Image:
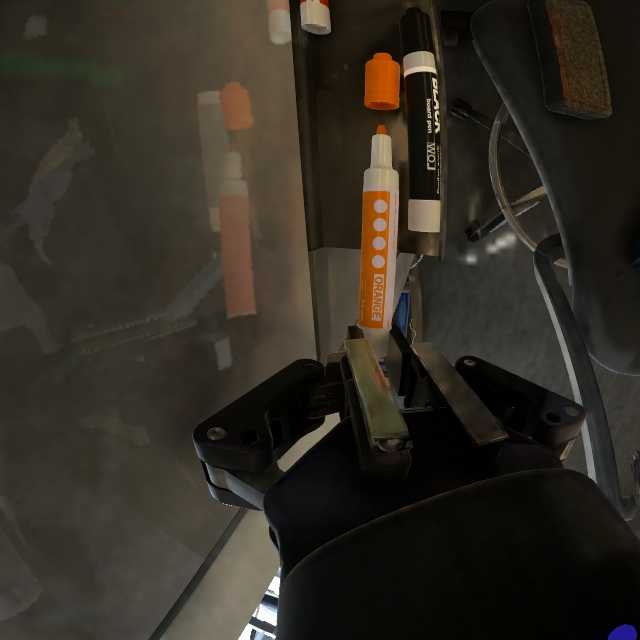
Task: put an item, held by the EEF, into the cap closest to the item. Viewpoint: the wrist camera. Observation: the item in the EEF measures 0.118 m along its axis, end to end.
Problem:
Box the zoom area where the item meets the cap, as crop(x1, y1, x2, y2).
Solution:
crop(310, 70, 420, 180)
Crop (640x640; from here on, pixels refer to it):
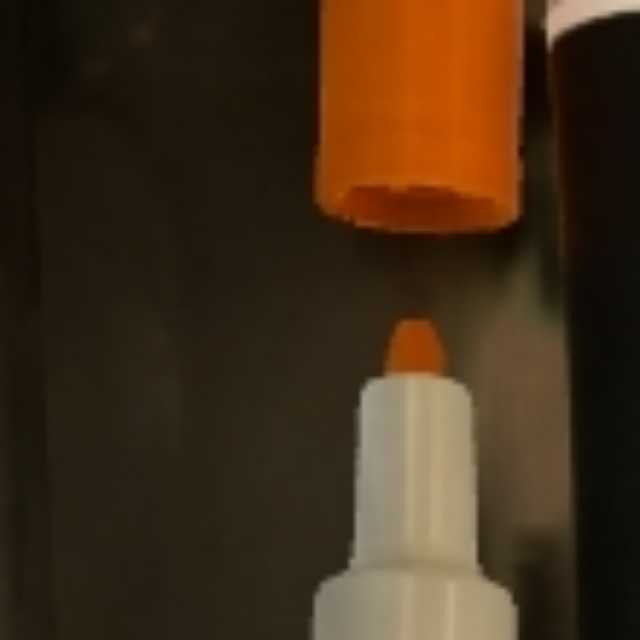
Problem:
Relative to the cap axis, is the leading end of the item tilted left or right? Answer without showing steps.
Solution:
Left
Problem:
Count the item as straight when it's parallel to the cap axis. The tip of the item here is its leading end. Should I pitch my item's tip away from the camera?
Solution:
No.
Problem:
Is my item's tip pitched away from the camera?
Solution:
Yes.
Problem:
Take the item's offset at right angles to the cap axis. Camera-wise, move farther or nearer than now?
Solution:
Farther
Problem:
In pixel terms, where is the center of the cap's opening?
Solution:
(417, 209)
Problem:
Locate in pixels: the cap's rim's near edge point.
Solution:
(417, 189)
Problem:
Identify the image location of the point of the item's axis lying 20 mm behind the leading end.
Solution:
(415, 538)
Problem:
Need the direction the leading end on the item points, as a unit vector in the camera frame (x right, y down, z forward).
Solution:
[0.03, -0.97, -0.24]
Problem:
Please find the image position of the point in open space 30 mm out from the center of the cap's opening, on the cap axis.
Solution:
(405, 524)
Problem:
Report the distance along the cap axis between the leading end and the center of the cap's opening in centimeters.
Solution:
1.24 cm
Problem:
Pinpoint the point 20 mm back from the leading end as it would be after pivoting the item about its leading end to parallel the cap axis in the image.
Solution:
(406, 544)
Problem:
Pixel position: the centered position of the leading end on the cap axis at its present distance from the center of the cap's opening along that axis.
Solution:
(413, 337)
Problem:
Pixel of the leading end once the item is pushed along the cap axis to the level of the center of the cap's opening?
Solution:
(420, 190)
